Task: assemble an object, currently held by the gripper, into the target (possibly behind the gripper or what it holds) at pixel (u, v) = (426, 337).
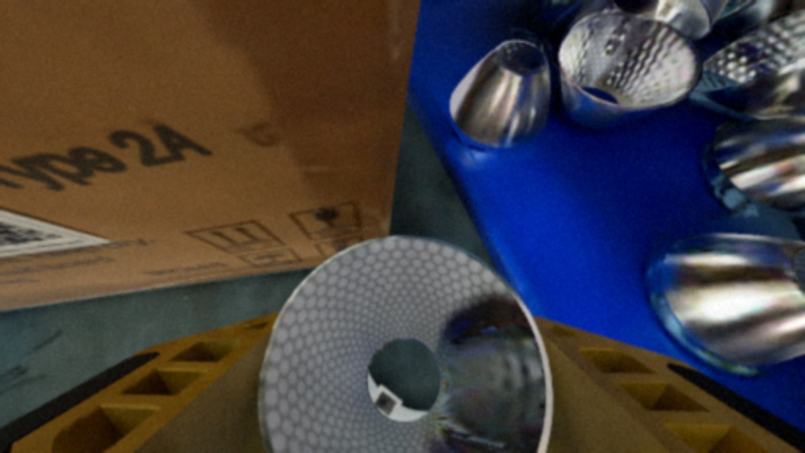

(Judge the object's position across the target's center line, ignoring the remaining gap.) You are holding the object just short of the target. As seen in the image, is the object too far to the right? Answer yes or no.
No
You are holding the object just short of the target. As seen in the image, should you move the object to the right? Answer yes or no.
Yes
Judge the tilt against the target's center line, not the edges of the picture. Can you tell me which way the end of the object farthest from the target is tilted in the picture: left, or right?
Left
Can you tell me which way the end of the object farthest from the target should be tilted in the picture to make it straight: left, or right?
Right
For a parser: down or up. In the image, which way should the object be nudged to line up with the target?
up
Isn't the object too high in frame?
No
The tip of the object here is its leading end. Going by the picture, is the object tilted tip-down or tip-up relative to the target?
tip-down
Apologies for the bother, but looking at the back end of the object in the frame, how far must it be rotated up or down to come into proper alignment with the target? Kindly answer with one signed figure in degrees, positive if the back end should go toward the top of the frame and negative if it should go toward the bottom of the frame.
-13°
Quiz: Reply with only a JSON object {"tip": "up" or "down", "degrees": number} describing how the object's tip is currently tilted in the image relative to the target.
{"tip": "down", "degrees": 13}
